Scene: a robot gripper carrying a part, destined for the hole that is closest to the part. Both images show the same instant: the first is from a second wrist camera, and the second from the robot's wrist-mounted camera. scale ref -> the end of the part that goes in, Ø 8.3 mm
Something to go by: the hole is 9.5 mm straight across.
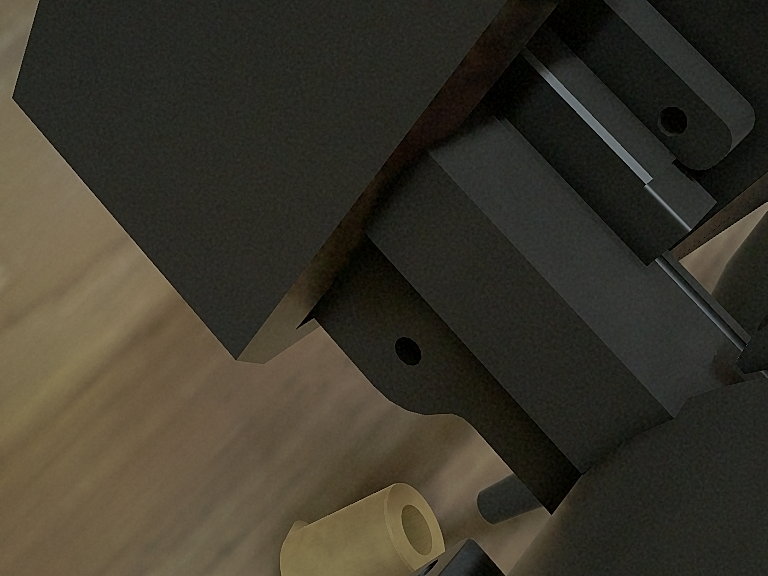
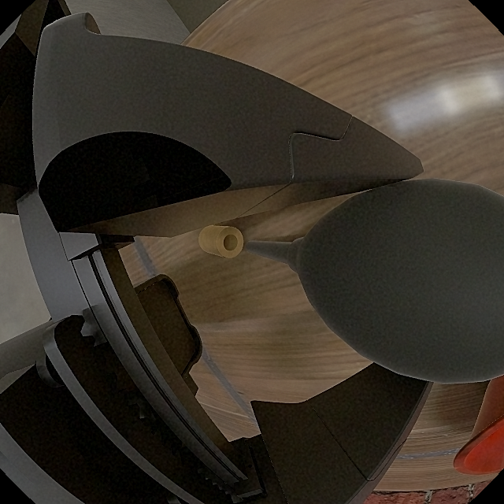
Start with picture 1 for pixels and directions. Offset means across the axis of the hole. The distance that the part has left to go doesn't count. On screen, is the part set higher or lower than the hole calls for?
lower
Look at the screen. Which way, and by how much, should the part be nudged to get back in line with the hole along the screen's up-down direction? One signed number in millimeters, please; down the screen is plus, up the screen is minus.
-2 mm
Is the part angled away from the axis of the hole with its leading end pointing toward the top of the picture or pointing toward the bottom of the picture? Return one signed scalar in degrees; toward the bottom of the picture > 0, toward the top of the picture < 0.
1
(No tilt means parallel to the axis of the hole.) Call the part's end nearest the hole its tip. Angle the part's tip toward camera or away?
toward
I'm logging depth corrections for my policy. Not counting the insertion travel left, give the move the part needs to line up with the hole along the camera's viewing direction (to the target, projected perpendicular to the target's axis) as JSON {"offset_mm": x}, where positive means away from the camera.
{"offset_mm": -5}
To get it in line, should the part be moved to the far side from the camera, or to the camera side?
To the camera side, 5 mm.
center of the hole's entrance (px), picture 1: [417, 529]
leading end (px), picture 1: [484, 509]
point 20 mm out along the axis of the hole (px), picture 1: [510, 487]
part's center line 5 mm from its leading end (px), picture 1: [507, 498]
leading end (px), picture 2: [250, 246]
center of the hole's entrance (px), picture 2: [230, 242]
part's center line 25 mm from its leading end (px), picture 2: [279, 251]
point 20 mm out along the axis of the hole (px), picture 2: [251, 246]
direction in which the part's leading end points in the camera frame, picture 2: [-0.55, -0.11, 0.83]
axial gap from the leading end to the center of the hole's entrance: 12 mm
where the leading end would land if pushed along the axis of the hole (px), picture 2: [238, 244]
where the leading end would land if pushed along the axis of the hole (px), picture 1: [432, 532]
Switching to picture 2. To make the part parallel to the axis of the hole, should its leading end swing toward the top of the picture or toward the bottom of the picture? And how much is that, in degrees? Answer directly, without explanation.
0 degrees
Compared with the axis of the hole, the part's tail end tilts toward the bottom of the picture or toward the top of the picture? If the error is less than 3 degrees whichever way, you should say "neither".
neither
